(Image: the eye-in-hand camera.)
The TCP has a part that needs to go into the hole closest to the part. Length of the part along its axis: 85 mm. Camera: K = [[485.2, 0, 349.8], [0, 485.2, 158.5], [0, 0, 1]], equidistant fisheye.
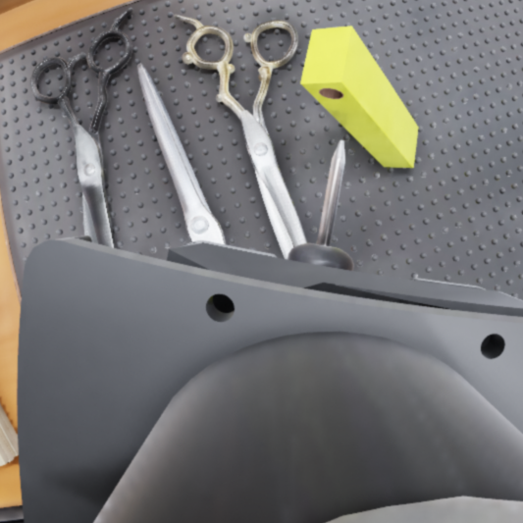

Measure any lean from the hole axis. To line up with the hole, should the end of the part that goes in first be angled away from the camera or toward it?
away
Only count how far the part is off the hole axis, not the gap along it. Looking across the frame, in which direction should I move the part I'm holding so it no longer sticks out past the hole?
To the left.
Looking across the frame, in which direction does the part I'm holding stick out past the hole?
To the right.
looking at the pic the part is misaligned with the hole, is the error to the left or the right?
to the right
